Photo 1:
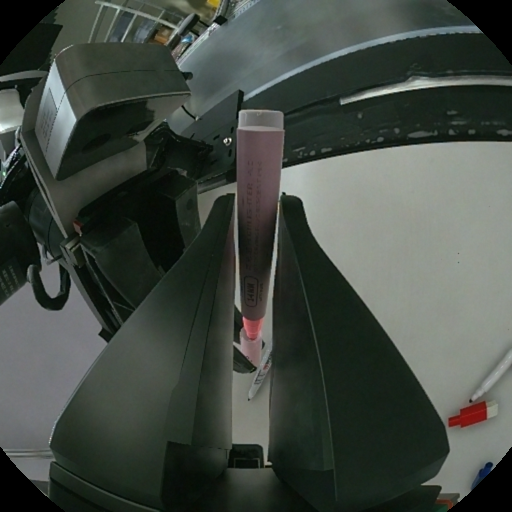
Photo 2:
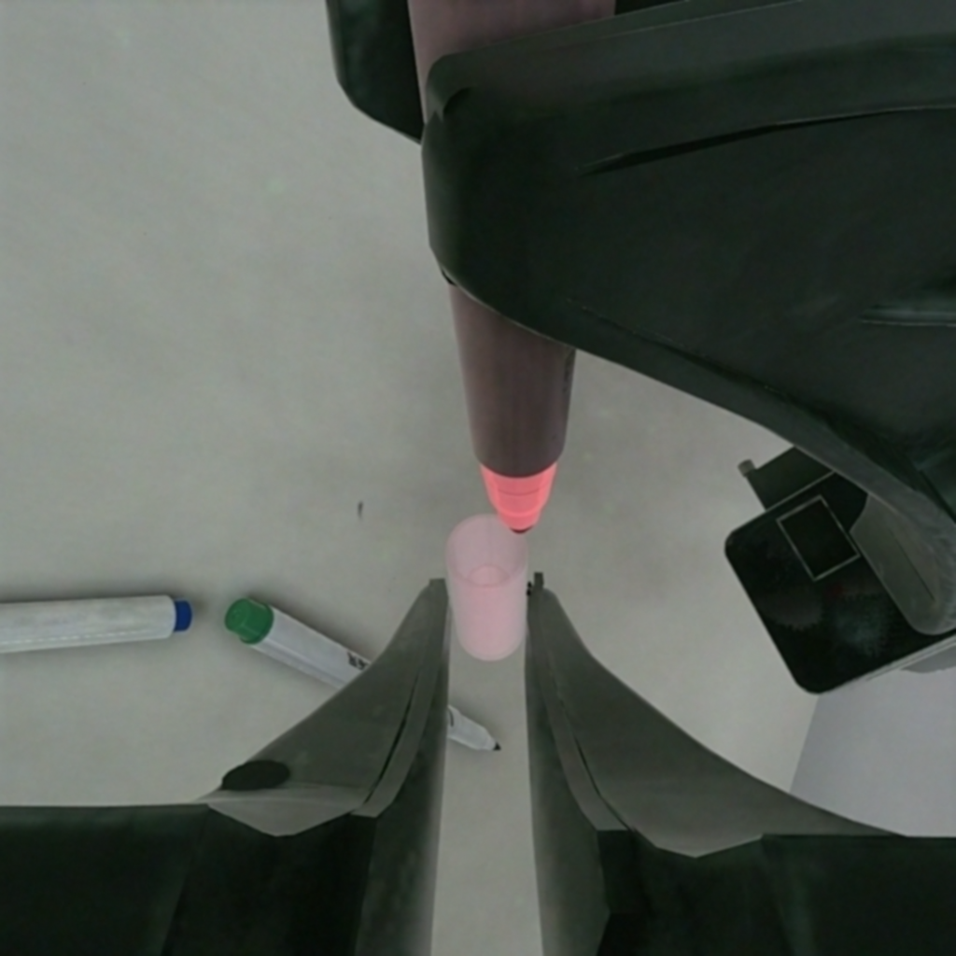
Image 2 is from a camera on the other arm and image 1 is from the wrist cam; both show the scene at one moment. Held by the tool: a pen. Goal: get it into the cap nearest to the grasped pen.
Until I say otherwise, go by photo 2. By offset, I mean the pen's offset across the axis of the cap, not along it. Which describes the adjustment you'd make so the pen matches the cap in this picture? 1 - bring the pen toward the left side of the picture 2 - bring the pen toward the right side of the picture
1

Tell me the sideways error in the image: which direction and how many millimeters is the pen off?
Right, 5.2 mm

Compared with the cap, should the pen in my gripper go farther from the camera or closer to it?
It should go closer to the camera.
